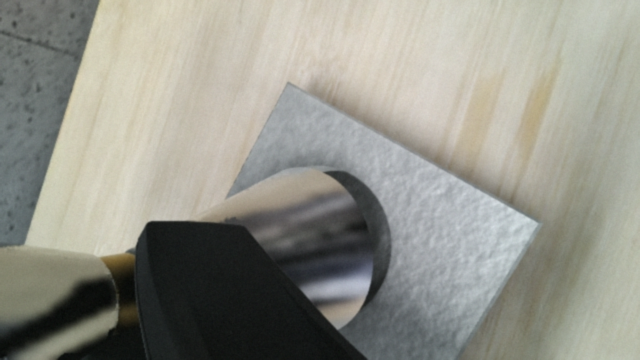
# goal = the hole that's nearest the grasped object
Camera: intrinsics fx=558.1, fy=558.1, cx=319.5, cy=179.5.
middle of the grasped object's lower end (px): (302, 250)
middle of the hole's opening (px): (314, 243)
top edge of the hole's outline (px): (307, 166)
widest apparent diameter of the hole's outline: 158 px
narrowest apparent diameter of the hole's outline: 145 px
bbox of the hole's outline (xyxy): [245, 165, 391, 323]
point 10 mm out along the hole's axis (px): (300, 244)
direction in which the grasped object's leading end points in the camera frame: [0.61, -0.04, 0.79]
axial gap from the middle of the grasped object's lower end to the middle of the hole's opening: 15.5 mm
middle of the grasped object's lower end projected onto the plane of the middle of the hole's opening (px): (324, 248)
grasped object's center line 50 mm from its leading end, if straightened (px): (183, 263)
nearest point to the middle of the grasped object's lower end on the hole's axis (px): (291, 245)

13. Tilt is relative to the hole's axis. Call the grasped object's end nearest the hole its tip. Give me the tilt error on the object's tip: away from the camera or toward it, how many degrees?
Toward the camera, 17°

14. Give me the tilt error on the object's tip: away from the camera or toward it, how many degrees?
Toward the camera, 17°

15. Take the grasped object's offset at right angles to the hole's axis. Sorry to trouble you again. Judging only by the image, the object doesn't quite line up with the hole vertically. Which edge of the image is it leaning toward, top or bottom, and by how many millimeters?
Bottom, 1.6 mm

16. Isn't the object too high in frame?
No

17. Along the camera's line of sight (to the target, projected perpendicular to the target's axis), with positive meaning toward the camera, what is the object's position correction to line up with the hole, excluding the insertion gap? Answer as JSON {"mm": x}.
{"mm": -2.8}
